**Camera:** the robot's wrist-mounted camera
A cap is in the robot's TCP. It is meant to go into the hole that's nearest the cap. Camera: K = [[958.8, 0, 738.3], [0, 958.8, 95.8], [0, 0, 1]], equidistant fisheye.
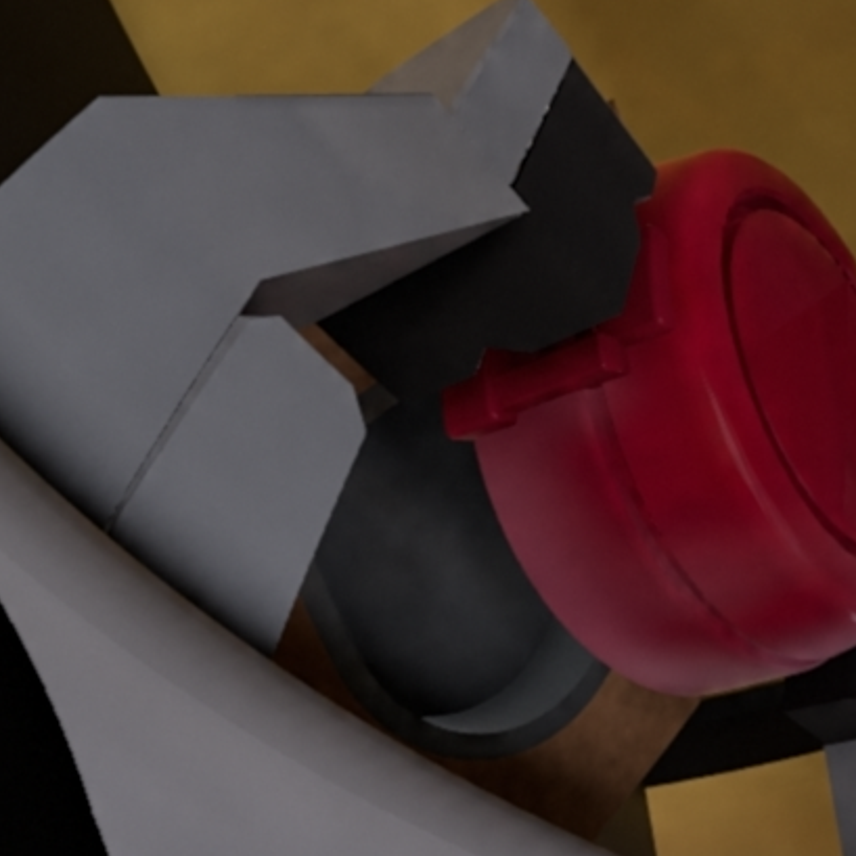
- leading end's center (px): (640, 440)
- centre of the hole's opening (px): (486, 552)
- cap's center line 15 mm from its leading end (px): (793, 383)
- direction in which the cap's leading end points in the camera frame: [-0.84, 0.45, 0.32]
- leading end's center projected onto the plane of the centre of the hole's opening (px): (387, 450)
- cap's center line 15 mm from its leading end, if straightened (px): (790, 427)
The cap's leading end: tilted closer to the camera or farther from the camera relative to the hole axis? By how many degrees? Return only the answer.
closer, 6°
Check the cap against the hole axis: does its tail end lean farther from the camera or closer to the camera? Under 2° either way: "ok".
farther
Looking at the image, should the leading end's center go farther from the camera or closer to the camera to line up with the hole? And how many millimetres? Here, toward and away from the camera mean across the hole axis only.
farther, 14.3 mm
